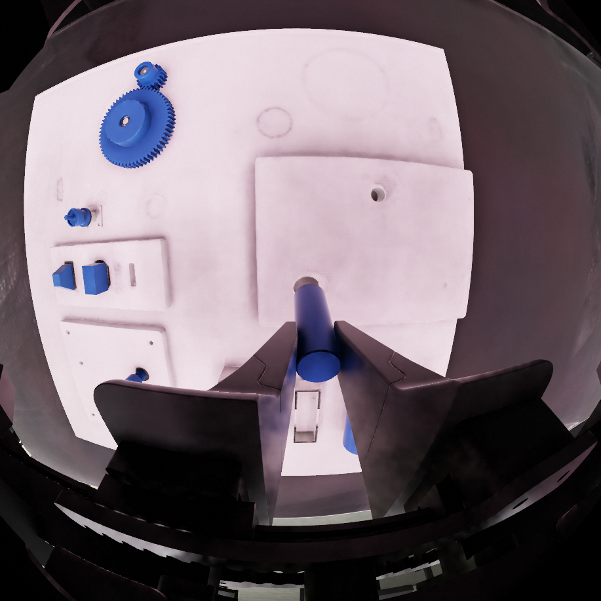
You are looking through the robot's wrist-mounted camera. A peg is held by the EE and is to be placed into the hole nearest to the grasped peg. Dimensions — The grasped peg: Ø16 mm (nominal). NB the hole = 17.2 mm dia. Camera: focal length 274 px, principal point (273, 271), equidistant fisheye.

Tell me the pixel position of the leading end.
(309, 297)

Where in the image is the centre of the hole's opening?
(306, 290)

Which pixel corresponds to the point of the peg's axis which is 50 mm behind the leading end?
(319, 367)

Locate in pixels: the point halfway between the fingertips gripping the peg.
(311, 333)

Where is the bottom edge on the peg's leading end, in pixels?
(308, 311)

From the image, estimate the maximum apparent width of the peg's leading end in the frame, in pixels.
32 px

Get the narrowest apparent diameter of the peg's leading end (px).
28 px

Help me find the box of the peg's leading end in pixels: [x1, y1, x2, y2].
[293, 283, 325, 311]

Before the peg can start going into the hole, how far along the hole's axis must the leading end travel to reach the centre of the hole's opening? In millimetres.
Can't tell exactly when looking along the axis: probably 22 to 40 mm. A look from the side would settle it.

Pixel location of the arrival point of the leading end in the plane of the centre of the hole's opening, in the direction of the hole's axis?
(305, 284)

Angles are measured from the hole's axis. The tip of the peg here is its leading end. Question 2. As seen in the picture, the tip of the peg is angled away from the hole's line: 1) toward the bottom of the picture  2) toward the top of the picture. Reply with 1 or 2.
2

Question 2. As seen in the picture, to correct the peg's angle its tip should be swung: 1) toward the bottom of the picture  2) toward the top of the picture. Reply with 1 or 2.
1

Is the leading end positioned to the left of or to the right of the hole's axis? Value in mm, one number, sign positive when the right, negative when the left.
-0.9

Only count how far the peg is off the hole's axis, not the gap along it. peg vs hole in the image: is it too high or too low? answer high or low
high

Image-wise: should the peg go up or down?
Down
